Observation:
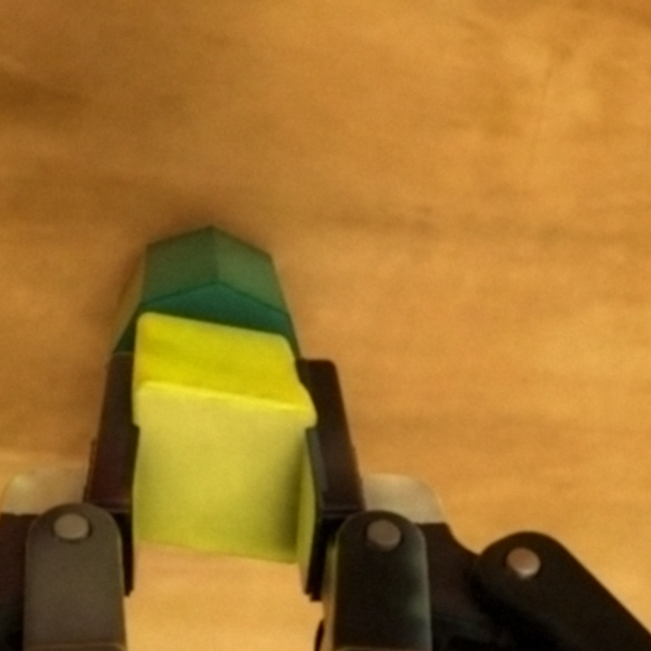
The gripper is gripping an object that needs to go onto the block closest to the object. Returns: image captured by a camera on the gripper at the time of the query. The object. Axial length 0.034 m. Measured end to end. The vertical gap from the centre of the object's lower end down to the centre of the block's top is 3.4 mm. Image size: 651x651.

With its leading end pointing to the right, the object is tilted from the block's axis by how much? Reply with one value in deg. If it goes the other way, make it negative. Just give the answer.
-1.2
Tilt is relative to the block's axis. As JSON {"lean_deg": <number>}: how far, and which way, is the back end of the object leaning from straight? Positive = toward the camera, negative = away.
{"lean_deg": 3.9}
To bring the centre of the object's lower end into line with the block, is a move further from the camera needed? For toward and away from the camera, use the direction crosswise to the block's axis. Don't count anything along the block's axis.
No
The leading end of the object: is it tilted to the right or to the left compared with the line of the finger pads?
Left
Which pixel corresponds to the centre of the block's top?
(207, 377)
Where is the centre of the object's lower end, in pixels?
(211, 394)
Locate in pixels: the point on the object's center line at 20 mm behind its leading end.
(217, 440)
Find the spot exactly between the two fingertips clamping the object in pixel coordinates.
(220, 400)
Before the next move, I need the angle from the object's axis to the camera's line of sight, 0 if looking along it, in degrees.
23.6
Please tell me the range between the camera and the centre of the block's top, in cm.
16.8 cm
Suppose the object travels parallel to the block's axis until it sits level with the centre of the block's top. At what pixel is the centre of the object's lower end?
(211, 386)
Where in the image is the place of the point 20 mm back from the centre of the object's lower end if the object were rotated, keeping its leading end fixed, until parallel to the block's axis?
(215, 447)
